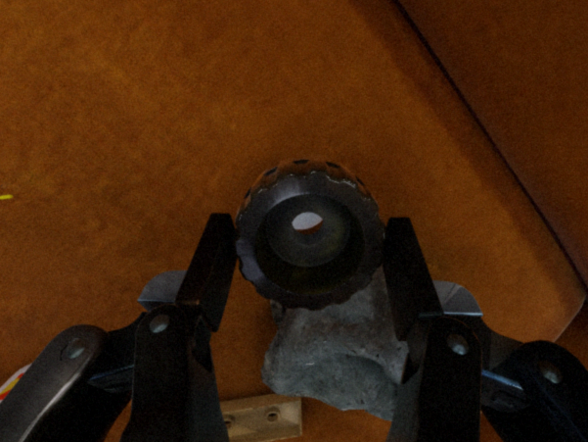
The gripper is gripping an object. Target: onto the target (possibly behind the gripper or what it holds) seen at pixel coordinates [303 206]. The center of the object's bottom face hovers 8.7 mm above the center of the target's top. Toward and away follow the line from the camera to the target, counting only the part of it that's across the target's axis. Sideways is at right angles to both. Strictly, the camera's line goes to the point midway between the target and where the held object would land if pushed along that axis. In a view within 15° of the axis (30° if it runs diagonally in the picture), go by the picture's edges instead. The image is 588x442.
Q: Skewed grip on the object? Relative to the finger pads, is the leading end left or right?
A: left
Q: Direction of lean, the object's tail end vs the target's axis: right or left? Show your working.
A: Leading end at (307,219)
30 mm back along its center line: (309,246)
If it were straight, that would be at (318,245)
The difference has a component of 8.1 px left
At about 2.66 px/mm, that's 8.1 / 2.66 = 3.0 mm
Its tail end leans asin(3.0 / 30) = 6° that way, so its leading end points right
=> left
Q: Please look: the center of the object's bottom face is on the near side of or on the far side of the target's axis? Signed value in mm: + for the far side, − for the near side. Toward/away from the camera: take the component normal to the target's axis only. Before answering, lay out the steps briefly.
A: Leading end at (307,219), target at (303,206)
Gap along the axis ≈ 8.7 mm
Pushed straight on, it lands at (304,213)
Its miss has a component of 7.1 px to the far side
Scale that way ≈ 1.83 px/mm
Offset = 7.1 / 1.83 = 3.9 mm
=> 3.9
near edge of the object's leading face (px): (281,160)
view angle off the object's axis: 20°
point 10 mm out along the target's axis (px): (306,212)
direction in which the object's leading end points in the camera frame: [-0.01, -0.30, 0.95]
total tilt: 6°
